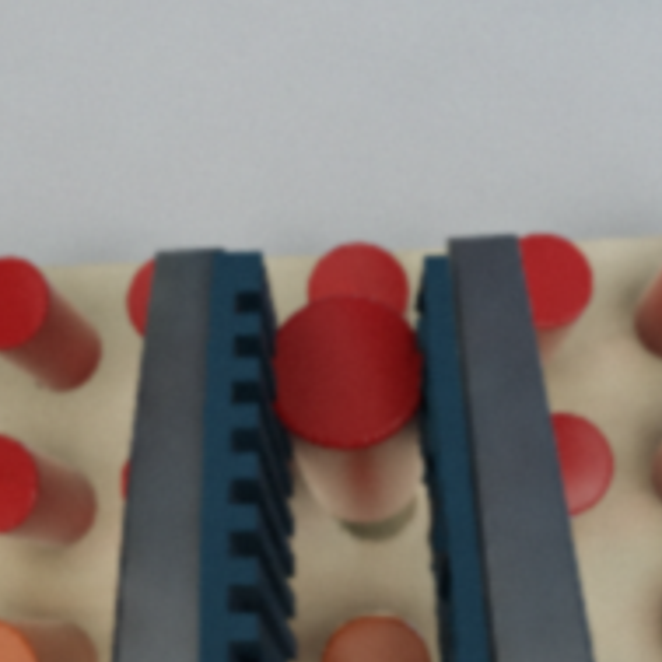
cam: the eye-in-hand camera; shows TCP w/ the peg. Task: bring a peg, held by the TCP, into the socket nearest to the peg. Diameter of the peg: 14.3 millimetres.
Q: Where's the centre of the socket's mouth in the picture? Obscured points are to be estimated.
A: x=372, y=497

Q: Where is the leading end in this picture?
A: x=364, y=467

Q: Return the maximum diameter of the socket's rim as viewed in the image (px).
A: 87 px

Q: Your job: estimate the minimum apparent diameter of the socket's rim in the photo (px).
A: 85 px

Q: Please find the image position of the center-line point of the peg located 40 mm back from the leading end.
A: x=345, y=369

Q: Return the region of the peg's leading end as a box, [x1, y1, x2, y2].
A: [306, 412, 422, 523]

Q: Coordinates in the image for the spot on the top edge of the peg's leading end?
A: x=365, y=412

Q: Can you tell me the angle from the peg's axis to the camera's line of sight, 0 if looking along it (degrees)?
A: 13 deg

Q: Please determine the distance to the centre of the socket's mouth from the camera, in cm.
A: 16.6 cm

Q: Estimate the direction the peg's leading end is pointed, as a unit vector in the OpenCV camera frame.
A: [-0.05, 0.47, 0.88]

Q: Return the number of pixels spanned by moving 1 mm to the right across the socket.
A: 6.2

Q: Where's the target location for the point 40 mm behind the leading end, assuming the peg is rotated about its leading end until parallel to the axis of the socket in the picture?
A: x=346, y=407

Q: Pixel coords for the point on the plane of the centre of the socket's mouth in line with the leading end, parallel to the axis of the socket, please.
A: x=373, y=497

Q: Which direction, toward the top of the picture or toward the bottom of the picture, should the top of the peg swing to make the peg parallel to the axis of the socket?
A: Down

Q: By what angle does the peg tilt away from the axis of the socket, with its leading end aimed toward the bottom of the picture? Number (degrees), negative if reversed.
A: 5
